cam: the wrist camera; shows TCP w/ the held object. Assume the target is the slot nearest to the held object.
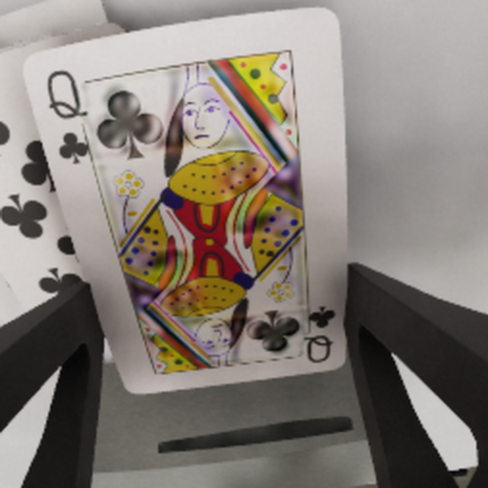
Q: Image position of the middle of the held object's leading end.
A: (235, 383)

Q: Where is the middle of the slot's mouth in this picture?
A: (253, 435)

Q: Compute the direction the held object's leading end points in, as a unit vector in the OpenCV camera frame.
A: [0.13, 0.82, 0.56]

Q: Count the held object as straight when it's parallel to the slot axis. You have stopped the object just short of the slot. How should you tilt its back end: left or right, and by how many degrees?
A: Left, 4°

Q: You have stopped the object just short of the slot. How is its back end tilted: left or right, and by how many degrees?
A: Right, 4°

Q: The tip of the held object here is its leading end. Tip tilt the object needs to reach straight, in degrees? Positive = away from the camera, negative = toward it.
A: +9°

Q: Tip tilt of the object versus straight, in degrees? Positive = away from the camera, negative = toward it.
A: -9°
